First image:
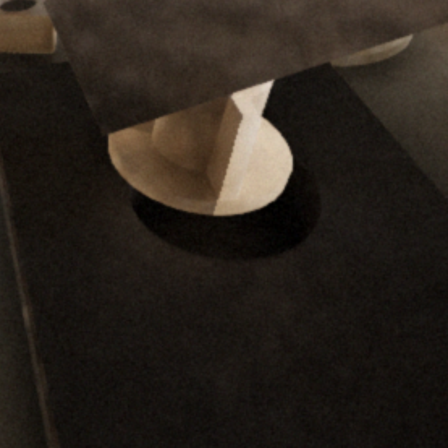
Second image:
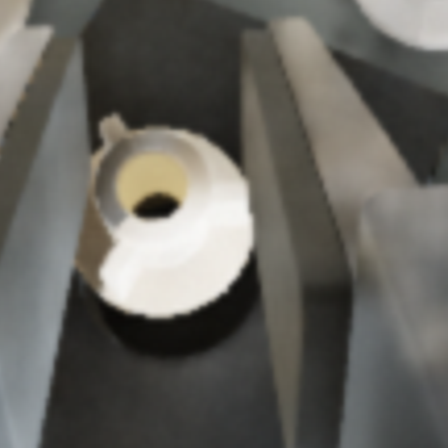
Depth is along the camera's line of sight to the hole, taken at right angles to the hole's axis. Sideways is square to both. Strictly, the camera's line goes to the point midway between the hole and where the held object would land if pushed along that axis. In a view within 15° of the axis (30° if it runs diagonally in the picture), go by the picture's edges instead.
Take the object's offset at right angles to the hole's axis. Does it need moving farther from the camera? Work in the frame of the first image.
No.

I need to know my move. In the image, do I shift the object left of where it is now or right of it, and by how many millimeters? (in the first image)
Right of it, 3.9 mm

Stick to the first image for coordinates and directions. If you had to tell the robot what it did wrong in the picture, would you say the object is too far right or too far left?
I'd say it's too far left.

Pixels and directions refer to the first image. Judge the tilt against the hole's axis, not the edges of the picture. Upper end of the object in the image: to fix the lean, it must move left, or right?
left

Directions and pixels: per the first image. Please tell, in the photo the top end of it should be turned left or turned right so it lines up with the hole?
left
